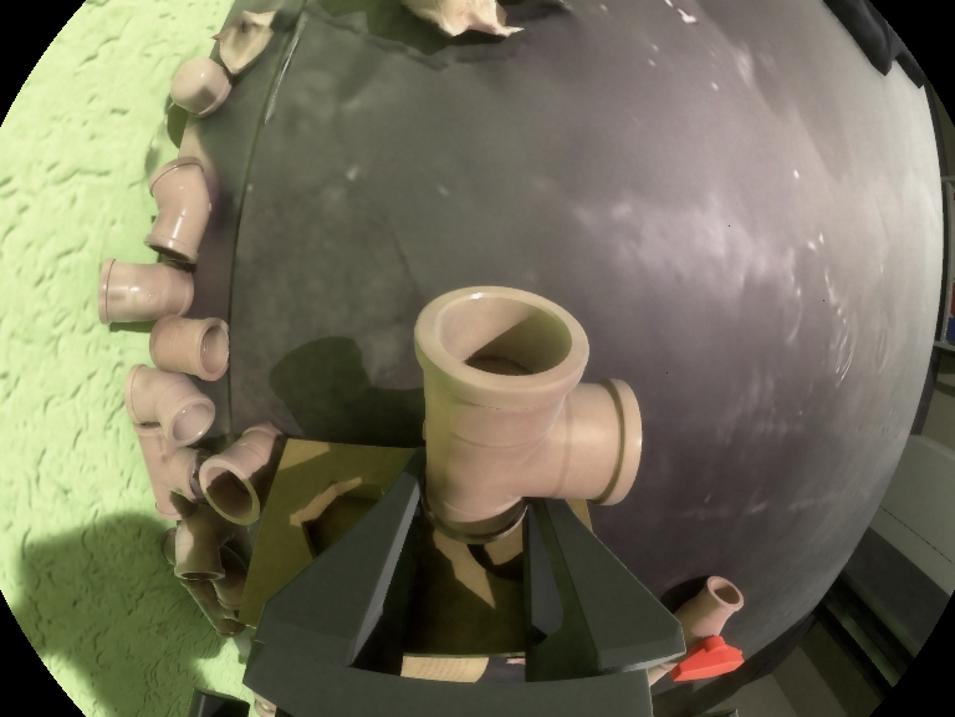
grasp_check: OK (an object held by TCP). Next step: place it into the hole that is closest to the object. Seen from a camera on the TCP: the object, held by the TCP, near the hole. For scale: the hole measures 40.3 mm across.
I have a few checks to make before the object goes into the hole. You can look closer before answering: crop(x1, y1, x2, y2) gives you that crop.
crop(240, 180, 660, 600)
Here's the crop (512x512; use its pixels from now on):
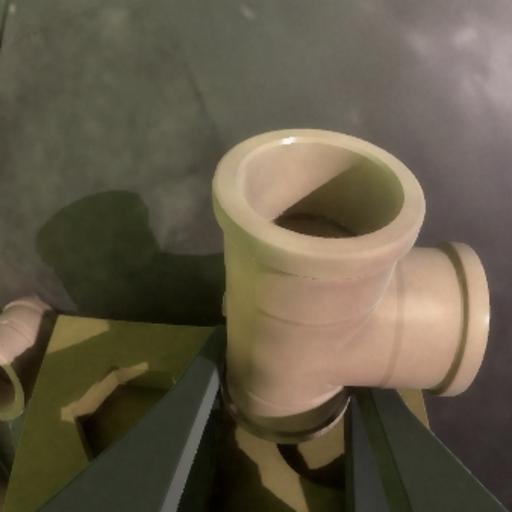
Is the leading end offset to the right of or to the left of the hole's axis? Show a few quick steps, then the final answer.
Leading end at (285, 386), hole at (340, 426)
Gap along the axis ≈ 16.5 mm
Pushed straight in, it lands at (281, 410)
Its miss has a component of 61.0 px to the left
Scale that way ≈ 3.3 px/mm
Offset = 61.0 / 3.3 = 18.5 mm
So: left
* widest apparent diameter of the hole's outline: 132 px
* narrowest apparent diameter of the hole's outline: 117 px
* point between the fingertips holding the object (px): (288, 343)
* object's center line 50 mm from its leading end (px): (308, 259)
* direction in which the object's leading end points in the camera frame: [-0.09, 0.76, 0.64]
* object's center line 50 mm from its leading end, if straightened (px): (307, 260)
